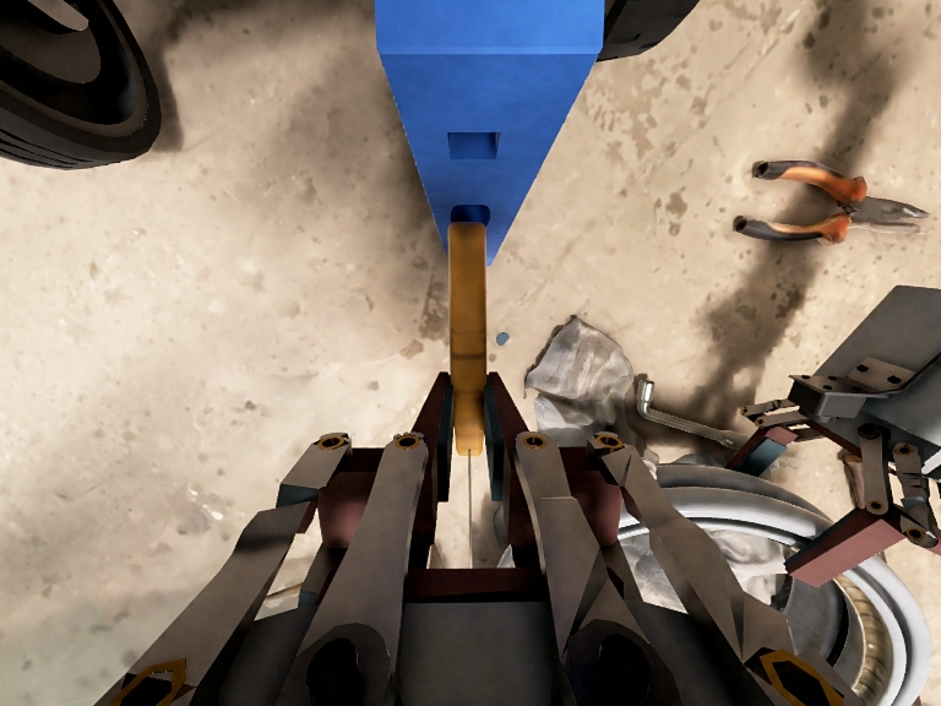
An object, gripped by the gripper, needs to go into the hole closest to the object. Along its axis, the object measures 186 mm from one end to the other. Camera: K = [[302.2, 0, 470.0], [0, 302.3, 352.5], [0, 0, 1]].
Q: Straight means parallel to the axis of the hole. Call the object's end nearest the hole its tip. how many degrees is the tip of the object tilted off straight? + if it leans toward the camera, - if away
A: -6°
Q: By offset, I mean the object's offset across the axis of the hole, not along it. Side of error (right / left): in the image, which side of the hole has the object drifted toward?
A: Left
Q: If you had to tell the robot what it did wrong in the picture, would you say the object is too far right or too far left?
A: I'd say it's too far left.
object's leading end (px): [466, 226]
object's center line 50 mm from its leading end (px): [468, 337]
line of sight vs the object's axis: 69 degrees
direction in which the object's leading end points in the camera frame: [-0.01, -1.00, -0.03]
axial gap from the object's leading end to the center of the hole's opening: 4.2 mm
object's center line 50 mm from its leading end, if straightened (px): [468, 337]
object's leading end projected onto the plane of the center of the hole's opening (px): [466, 217]
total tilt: 6 degrees
